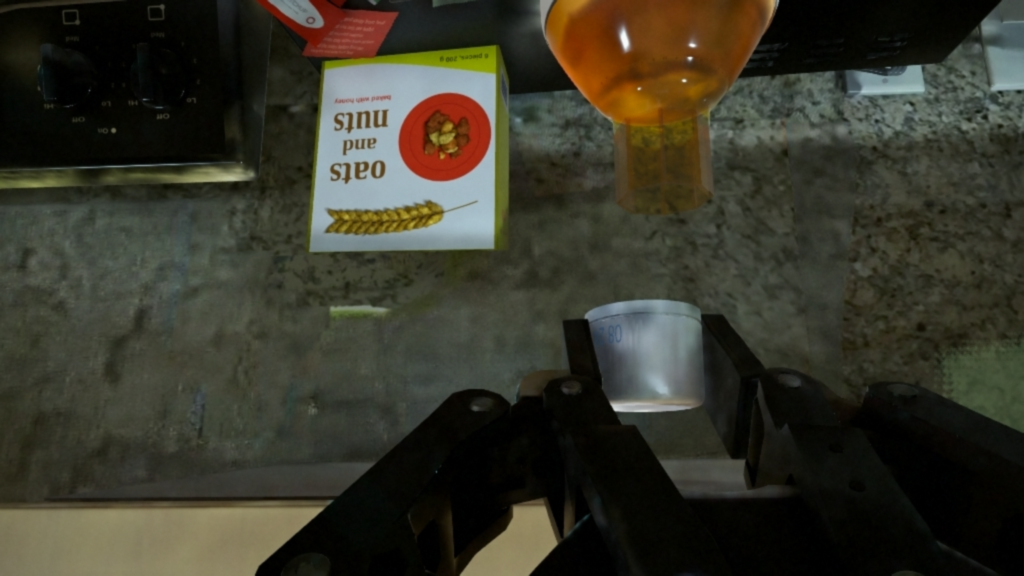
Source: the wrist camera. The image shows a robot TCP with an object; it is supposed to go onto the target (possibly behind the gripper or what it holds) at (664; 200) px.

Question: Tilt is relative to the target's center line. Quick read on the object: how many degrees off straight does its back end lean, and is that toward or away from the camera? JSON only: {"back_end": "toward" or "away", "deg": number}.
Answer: {"back_end": "toward", "deg": 5}
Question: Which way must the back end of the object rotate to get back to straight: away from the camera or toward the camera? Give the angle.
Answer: Away from the camera, 5°
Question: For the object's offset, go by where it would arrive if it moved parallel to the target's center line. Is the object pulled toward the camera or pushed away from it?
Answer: pushed
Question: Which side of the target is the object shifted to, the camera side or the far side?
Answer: The far side, 5.7 mm.
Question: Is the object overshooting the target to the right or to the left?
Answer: left
